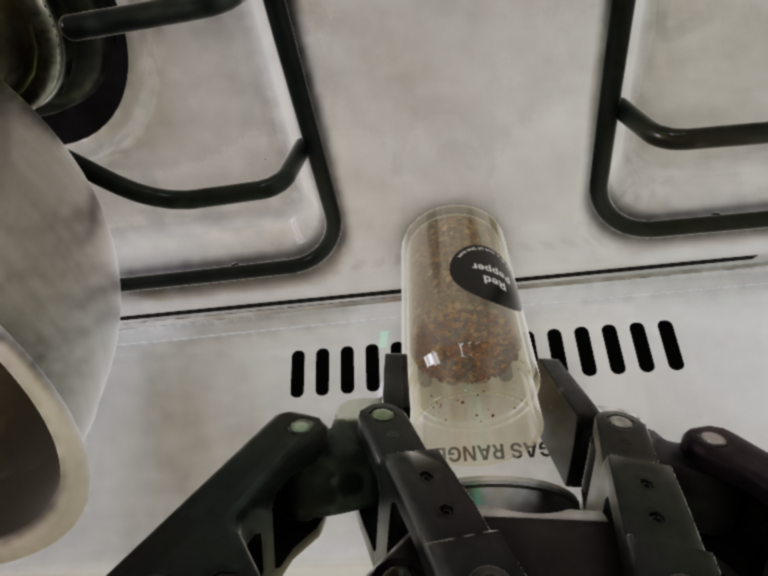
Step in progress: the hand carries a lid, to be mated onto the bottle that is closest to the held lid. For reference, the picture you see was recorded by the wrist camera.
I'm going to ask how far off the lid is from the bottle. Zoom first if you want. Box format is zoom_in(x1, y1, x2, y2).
zoom_in(340, 316, 600, 576)
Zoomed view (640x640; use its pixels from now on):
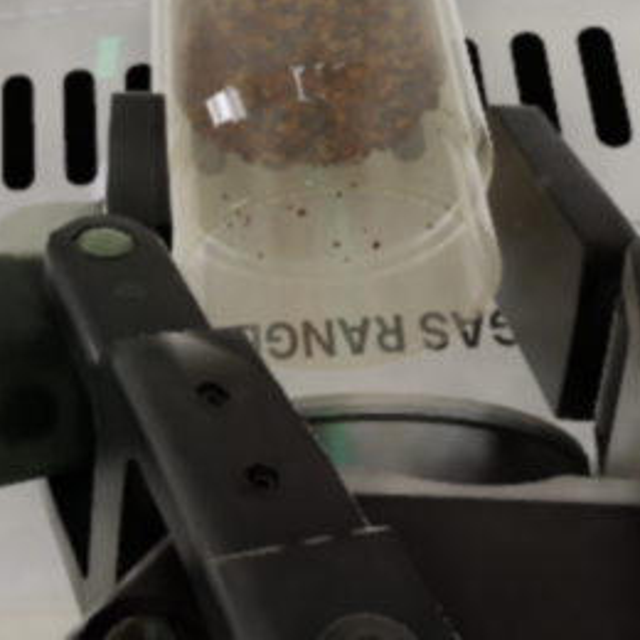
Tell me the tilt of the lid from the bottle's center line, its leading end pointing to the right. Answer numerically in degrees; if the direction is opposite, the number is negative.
2
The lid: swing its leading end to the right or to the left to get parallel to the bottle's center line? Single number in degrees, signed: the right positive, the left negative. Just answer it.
-2
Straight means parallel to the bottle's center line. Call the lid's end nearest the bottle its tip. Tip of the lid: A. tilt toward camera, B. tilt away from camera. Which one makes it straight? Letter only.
B
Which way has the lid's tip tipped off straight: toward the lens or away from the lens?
Toward the lens, by 9°.
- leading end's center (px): (359, 471)
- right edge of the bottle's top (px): (503, 270)
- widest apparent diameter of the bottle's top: 333 px
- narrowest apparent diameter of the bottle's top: 190 px
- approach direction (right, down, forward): [0.02, -0.65, 0.76]
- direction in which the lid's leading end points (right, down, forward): [0.03, -0.76, 0.65]
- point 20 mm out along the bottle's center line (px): (354, 445)
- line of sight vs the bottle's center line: 56°
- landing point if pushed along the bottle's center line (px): (336, 284)
